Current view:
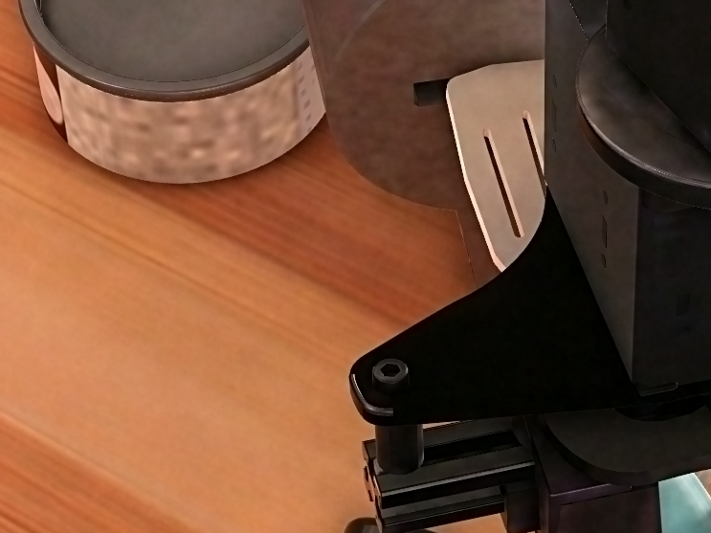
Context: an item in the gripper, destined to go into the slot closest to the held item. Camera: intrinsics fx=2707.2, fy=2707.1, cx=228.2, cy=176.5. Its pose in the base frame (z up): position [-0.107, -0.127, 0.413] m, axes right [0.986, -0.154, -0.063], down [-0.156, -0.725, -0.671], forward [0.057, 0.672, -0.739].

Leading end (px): (533, 64)
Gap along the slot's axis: 0 mm
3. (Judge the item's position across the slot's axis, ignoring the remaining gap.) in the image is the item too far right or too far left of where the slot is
too far right
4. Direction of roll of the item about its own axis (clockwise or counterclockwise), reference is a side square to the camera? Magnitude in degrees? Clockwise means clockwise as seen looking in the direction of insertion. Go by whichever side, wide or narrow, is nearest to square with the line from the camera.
18.8° clockwise
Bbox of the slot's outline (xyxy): [413, 52, 627, 108]
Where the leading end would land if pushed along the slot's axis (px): (532, 62)
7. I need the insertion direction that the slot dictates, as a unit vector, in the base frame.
[0.01, 1.00, 0.00]
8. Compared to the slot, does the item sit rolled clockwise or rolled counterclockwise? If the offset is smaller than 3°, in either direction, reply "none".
Clockwise
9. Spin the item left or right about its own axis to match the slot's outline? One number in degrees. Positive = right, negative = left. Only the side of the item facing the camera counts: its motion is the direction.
-5.4
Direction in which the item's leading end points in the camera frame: [-0.15, -0.75, 0.65]
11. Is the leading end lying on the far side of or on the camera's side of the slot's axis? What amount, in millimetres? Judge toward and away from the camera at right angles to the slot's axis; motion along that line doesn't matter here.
4 mm to the camera's side
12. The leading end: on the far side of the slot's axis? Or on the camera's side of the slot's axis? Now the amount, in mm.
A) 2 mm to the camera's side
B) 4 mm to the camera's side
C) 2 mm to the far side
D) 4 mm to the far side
B
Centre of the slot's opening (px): (520, 80)
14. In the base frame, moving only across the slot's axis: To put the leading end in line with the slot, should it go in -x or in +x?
-x
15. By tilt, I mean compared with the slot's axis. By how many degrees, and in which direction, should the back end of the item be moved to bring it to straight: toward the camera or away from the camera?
1.9°, toward the camera
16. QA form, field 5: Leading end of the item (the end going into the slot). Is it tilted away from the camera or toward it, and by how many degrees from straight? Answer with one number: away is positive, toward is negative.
-1.9°
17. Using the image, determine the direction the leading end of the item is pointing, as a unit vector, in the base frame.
[0.01, 1.00, 0.03]
